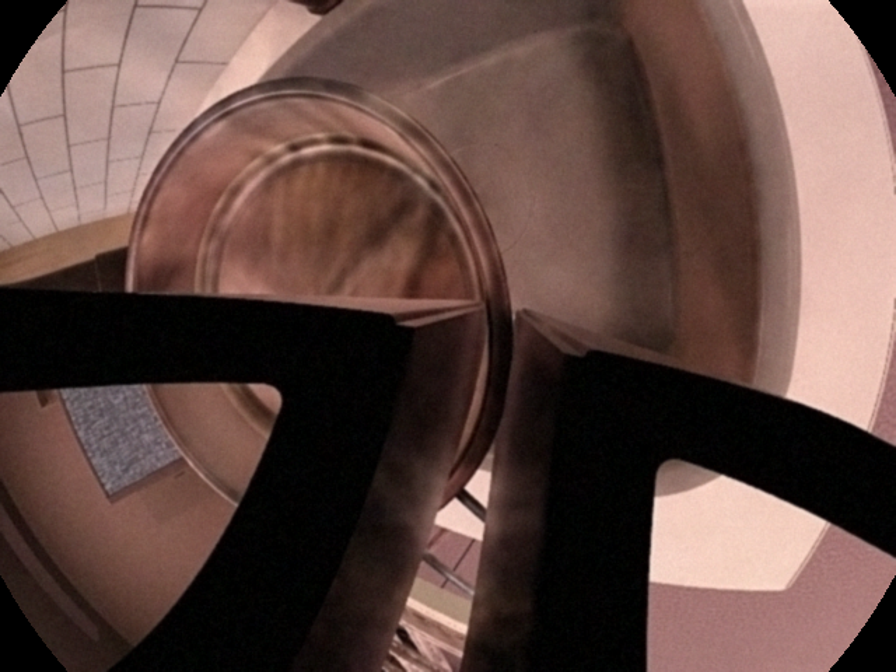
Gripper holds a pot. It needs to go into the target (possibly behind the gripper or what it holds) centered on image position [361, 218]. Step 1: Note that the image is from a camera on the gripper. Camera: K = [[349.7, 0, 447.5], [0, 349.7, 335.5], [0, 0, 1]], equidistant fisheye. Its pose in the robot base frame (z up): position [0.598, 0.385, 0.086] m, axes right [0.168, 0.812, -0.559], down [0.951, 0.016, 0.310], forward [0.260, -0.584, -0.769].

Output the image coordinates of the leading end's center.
(319, 310)
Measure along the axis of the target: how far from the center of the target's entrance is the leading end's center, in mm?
30.4 mm
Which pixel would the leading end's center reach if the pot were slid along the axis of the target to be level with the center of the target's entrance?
(396, 285)
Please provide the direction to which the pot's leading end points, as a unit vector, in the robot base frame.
[0.05, -0.40, -0.91]
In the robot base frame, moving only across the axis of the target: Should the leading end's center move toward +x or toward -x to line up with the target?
-x
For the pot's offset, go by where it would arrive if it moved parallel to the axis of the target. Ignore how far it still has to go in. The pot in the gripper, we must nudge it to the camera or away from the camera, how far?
Away from the camera, 10.7 mm.
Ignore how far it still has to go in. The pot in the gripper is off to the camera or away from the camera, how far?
To the camera, 10.7 mm.
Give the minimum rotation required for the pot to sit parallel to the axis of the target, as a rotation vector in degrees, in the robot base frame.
[24, 3, 0]
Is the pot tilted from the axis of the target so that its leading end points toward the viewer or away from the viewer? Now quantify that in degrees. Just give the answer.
24° away
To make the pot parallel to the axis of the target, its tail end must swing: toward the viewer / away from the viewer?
away
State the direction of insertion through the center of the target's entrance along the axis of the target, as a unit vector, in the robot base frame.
[0.00, 0.00, -1.00]
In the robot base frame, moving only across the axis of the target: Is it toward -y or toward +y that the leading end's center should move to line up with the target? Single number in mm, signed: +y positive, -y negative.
-10.3
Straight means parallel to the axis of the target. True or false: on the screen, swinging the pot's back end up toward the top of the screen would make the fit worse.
True
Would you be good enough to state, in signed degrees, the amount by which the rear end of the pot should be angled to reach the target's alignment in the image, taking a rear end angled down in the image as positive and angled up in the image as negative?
+3°
